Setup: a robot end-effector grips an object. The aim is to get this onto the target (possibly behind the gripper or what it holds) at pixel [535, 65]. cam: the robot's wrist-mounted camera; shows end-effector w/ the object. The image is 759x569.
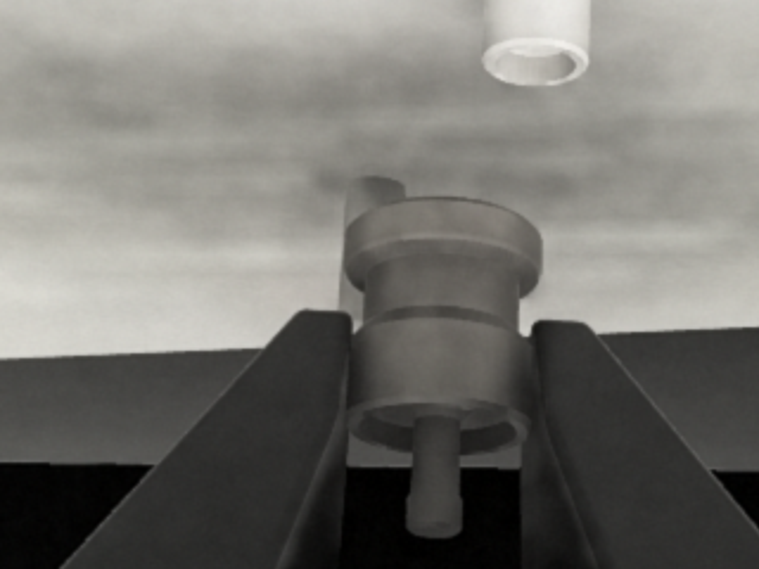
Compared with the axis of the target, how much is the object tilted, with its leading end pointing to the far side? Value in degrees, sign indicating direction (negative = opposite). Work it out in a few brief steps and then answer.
If it were straight, the object would be seen about 72° from end-on
It's seen about 66° from end-on
Its tail end leans 72 - 66 = 6° to the near side, so its leading end points to the far side
Final answer: 6
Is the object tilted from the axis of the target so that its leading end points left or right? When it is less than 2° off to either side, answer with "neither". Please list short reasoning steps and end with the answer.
Leading end at [443, 236]
20 mm back along its center line: [434, 500]
If it were straight, that would be at [430, 506]
The difference has a component of 4.7 px right
At about 14.4 px/mm, that's 4.7 / 14.4 = 0.3 mm
Its tail end leans asin(0.3 / 20) = 1° that way, so its leading end points left
Final answer: neither
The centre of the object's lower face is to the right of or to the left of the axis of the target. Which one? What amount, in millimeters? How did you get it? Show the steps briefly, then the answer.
Leading end at [443, 236], target at [535, 65]
Gap along the axis ≈ 14.4 mm
Pushed straight on, it lands at [451, 62]
Its miss has a component of 83.7 px left
Scale that way ≈ 12.86 px/mm
Offset = 83.7 / 12.86 = 6.5 mm
Final answer: left, 6.5 mm
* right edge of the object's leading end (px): [542, 238]
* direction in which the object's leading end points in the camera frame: [0.06, -0.90, 0.44]
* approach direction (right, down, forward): [0.07, -0.94, 0.34]
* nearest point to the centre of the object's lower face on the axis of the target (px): [530, 240]
